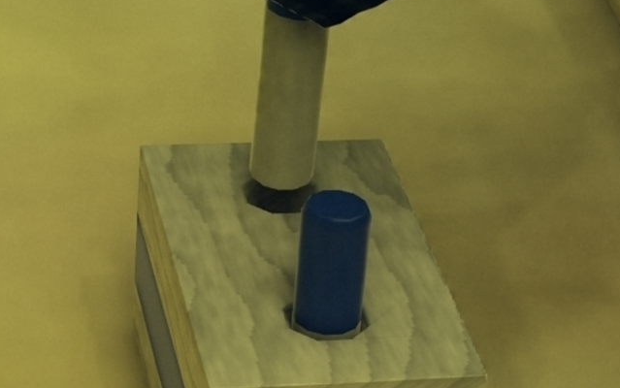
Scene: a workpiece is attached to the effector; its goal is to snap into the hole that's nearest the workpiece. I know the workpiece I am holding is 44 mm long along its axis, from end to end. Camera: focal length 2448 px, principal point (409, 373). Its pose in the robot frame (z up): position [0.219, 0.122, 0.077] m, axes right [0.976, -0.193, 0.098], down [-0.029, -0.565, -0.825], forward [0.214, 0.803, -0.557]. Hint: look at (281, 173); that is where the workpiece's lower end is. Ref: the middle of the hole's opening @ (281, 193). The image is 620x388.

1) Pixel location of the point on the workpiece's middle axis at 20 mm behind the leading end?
(293, 49)
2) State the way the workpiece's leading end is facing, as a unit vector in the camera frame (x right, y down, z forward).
[-0.12, 0.79, 0.60]
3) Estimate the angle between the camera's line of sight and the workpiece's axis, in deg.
57°
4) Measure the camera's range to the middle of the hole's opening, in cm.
34.7 cm
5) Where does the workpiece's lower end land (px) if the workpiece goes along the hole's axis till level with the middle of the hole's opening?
(279, 191)
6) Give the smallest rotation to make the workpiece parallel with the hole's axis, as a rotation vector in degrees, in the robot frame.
[-3, -1, 0]
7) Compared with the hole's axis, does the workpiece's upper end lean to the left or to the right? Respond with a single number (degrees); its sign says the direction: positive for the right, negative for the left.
1
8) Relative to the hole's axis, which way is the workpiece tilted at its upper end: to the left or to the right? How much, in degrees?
Right, 1°
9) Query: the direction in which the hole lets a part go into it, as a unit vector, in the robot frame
[0.00, 0.00, -1.00]
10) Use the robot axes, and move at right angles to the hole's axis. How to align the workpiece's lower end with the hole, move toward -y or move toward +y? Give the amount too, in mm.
-y, 0.4 mm
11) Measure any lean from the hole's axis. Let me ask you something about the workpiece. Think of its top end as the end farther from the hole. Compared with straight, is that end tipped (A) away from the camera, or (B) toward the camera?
B
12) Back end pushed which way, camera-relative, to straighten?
Away from the camera.
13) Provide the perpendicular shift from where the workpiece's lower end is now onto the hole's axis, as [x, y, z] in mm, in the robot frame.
[0.2, -0.4, 0.0]
